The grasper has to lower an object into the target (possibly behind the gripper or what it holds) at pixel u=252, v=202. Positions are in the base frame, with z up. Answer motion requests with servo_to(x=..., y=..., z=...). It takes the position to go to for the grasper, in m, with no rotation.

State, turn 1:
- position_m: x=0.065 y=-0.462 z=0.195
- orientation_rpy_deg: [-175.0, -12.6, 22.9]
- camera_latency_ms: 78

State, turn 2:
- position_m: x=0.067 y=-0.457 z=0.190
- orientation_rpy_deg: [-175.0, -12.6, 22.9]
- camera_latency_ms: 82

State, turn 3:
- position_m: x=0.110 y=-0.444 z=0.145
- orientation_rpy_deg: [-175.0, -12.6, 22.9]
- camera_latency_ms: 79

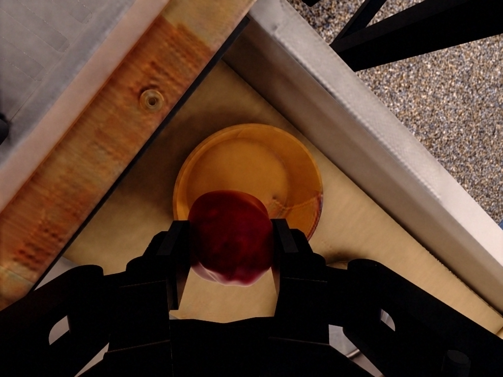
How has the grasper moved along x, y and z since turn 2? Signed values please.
x=0.043 y=0.013 z=-0.045
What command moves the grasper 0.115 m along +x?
servo_to(x=0.225, y=-0.444, z=0.145)
